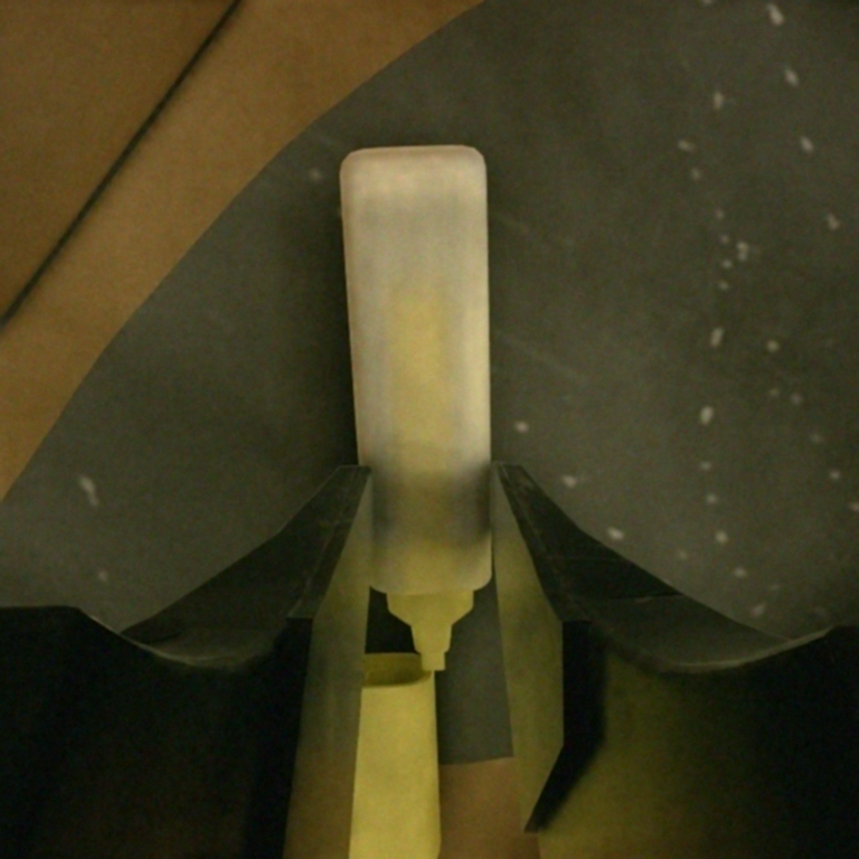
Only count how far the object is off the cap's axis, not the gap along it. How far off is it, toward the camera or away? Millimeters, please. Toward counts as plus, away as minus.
+3.7 mm
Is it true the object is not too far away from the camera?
Yes
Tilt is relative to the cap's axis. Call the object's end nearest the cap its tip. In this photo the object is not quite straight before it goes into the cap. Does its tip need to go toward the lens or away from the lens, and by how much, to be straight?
Toward the lens, 12.8°
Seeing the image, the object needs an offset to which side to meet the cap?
The left
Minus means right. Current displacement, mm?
-11.7 mm
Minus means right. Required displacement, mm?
11.7 mm
